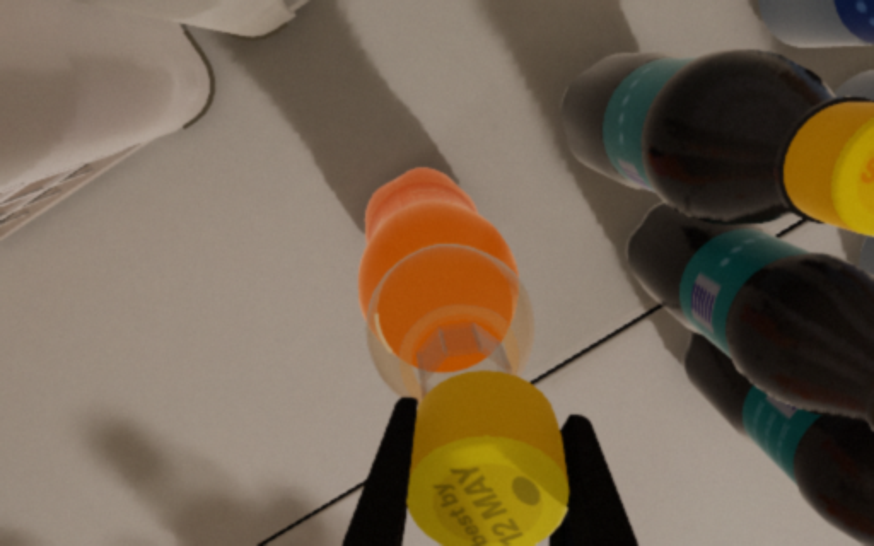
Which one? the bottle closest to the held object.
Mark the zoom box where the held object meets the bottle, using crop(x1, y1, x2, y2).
crop(330, 236, 640, 546)
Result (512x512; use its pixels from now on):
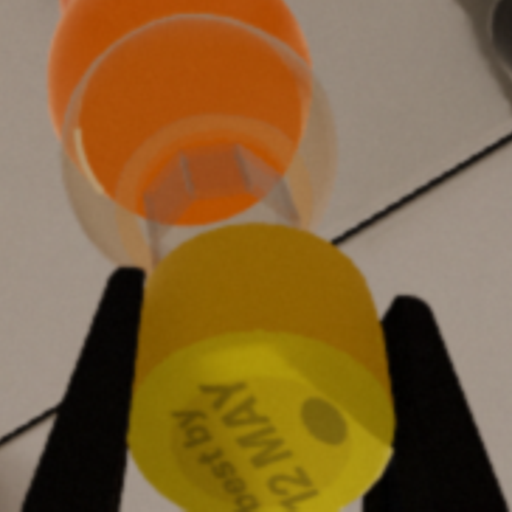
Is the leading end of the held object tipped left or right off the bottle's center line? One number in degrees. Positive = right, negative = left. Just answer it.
10
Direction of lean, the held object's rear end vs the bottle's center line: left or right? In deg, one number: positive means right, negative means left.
-10
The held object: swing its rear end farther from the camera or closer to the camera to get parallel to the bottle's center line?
closer
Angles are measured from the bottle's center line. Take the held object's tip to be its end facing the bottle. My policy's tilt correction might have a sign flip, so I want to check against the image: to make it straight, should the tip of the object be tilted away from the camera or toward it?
The tip should be tilted away from the camera.
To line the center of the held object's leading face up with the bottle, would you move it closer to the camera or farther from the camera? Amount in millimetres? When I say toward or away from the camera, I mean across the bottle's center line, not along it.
5.4 mm farther
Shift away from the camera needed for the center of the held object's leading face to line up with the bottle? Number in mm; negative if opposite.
5.4
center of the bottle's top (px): [228, 256]
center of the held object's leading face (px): [256, 319]
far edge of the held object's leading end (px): [282, 405]
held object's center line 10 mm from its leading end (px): [258, 380]
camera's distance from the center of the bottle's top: 15.2 cm
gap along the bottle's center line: 25.3 mm
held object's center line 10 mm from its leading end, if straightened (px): [270, 369]
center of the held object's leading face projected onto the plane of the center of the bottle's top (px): [226, 221]
